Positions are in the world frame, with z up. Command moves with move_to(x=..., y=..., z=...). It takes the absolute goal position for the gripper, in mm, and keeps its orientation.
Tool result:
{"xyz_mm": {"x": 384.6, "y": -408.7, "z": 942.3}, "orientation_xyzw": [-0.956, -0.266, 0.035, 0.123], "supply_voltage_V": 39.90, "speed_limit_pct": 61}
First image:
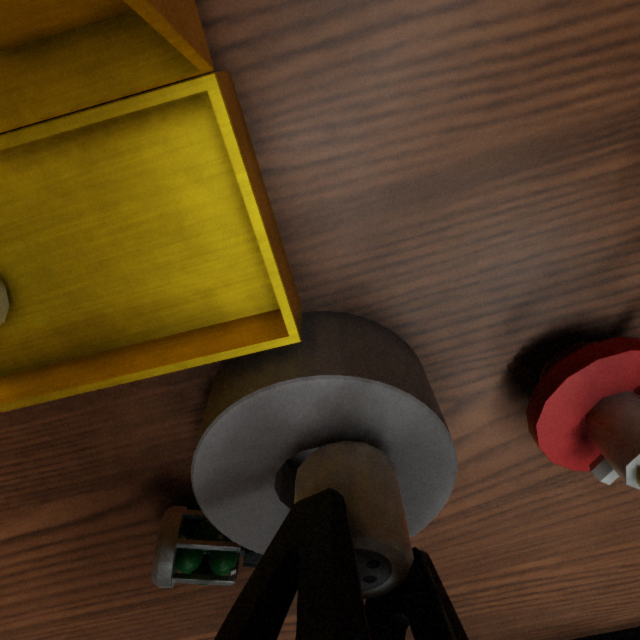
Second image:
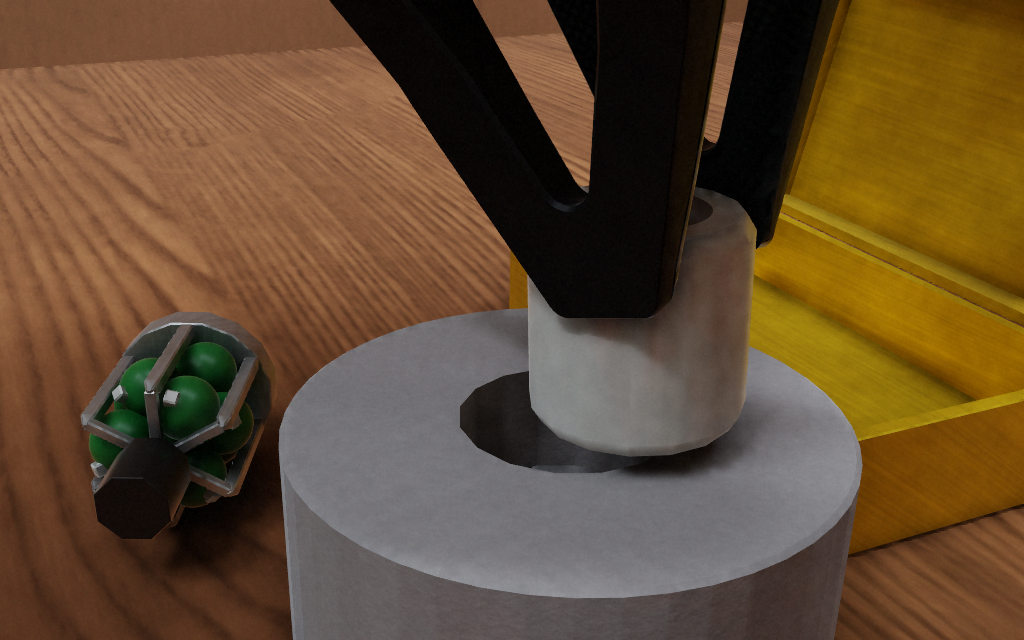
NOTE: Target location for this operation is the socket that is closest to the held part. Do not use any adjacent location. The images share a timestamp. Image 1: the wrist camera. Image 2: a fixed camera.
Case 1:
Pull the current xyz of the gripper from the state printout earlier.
{"x": 384.6, "y": -408.7, "z": 942.3}
